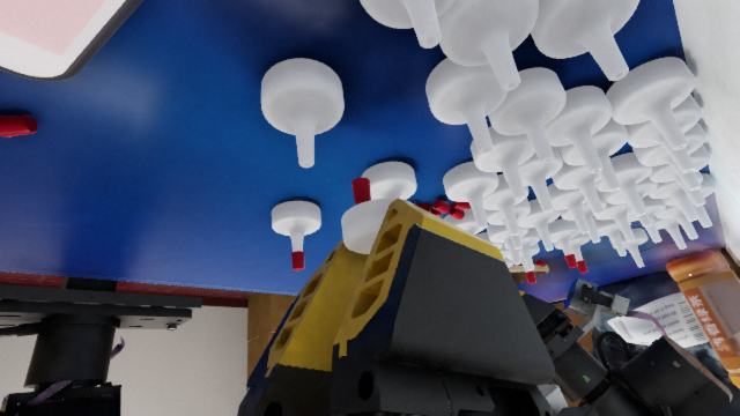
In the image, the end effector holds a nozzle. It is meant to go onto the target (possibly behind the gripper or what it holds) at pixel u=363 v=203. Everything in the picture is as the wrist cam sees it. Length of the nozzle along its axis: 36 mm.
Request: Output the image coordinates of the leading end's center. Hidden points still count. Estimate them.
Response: (379, 216)
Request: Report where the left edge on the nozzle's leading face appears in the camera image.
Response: (341, 221)
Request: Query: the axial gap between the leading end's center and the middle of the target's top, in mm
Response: 7.1
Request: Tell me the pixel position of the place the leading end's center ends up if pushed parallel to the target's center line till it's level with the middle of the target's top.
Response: (377, 201)
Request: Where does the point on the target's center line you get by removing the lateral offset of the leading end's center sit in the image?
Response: (365, 218)
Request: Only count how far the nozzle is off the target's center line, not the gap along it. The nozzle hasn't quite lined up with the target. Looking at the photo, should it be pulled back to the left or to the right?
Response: It should be pulled back to the left.
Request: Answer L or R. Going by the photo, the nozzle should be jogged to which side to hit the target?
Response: L
